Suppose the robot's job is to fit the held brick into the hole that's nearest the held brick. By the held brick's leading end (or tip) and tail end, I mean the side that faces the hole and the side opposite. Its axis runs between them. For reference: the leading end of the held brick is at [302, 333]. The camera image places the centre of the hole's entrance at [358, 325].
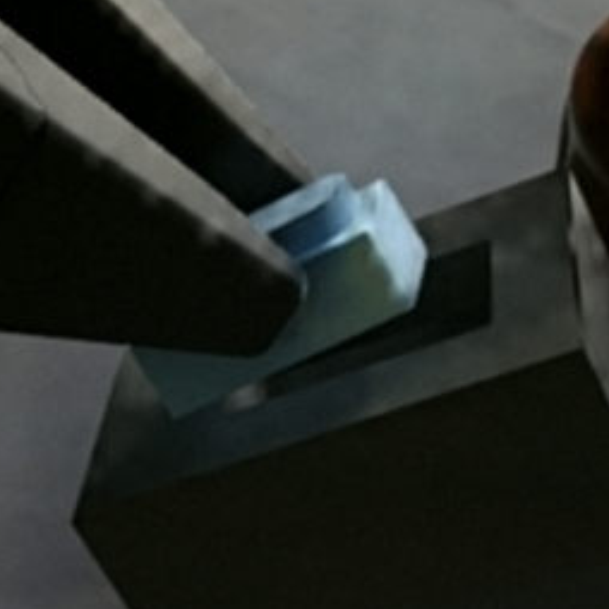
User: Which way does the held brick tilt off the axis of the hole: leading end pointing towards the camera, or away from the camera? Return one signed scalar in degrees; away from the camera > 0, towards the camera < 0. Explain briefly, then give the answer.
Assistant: If it were straight, the held brick would be seen about 61° from end-on
It's seen about 72° from end-on
Its tail end leans 72 - 61 = 11° away from the camera, so its leading end points towards the camera
Final answer: -11

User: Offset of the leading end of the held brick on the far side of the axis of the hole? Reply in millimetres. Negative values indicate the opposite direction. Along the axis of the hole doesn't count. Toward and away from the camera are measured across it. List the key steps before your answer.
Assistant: Leading end at [302, 333], hole at [358, 325]
Gap along the axis ≈ 4.9 mm
Pushed straight in, it lands at [320, 365]
Its miss has a component of 17.0 px towards the camera
Scale that way ≈ 4.27 px/mm
Offset = 17.0 / 4.27 = 4.0 mm
Final answer: -4.0

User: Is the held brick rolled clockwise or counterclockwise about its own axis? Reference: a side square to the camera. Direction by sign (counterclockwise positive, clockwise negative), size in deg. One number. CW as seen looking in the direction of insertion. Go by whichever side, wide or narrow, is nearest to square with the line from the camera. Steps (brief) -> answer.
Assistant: Across its leading end, its midline runs from [187, 388] to [421, 277]
Square to the camera, that would run from [184, 408] to [418, 260]
So it's rolled about 22° clockwise
Final answer: -22

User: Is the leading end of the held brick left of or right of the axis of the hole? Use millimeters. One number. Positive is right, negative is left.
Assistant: -6.2

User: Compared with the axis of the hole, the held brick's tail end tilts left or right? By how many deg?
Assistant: left, 3°

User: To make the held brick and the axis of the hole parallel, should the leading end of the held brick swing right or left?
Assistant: left
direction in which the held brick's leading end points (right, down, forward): [0.50, 0.83, 0.24]
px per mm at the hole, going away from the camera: 4.2
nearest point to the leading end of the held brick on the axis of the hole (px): [341, 293]
